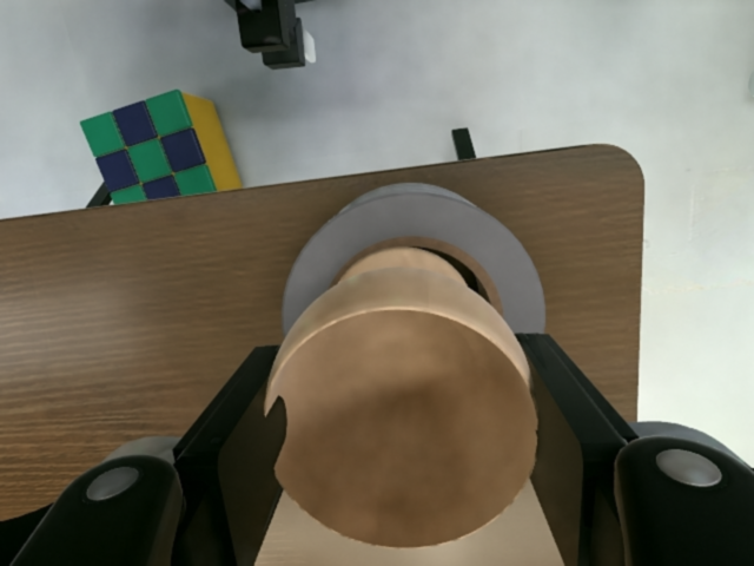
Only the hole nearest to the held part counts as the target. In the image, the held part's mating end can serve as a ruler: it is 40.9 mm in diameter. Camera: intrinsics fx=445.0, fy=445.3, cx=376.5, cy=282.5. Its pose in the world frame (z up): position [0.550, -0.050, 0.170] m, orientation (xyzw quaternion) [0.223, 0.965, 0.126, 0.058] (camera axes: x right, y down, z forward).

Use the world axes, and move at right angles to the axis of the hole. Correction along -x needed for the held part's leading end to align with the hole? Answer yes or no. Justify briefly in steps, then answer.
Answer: Move right ≈ 2.7 mm, along [-0.91, 0.41, 0.00]
Move farther from the camera ≈ 3.4 mm, along [0.41, 0.91, 0.00]
x: 2.7 × -0.91 + 3.4 × 0.41 = -1.1 mm
Answer: yes

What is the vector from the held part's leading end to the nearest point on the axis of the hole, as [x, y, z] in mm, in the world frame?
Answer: [-1.1, 4.2, 0.0]

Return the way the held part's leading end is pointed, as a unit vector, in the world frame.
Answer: [0.00, 0.00, -1.00]

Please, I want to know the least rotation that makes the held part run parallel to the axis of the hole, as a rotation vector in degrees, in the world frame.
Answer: [0, 0, 0]

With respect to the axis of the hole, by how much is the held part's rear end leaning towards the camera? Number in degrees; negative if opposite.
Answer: 0

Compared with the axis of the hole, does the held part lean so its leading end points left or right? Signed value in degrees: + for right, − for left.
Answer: 0

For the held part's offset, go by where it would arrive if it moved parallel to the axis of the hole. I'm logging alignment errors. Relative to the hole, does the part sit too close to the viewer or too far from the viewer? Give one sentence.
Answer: It sits too close to the viewer.

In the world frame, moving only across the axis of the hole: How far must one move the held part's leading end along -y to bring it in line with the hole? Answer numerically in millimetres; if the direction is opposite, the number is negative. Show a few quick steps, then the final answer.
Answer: Move right ≈ 2.7 mm, along [-0.91, 0.41, 0.00]
Move farther from the camera ≈ 3.4 mm, along [0.41, 0.91, 0.00]
y: 2.7 × 0.41 + 3.4 × 0.91 = 4.2 mm
Answer: -4.2

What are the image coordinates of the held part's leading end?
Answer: x=401, y=316

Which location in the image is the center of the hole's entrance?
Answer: x=411, y=326

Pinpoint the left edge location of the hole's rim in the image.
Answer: x=331, y=327

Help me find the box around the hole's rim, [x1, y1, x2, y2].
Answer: [331, 246, 492, 398]

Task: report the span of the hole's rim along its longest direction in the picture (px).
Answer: 162

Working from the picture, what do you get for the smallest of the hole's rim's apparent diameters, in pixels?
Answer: 151

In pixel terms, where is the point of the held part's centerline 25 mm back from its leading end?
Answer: x=400, y=353

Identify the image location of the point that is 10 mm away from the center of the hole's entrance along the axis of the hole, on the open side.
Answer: x=412, y=339

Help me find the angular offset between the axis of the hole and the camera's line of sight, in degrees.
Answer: 21

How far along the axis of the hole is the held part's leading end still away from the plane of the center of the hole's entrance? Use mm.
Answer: 0.9 mm

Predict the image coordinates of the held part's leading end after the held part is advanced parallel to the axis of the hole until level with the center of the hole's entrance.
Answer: x=401, y=315
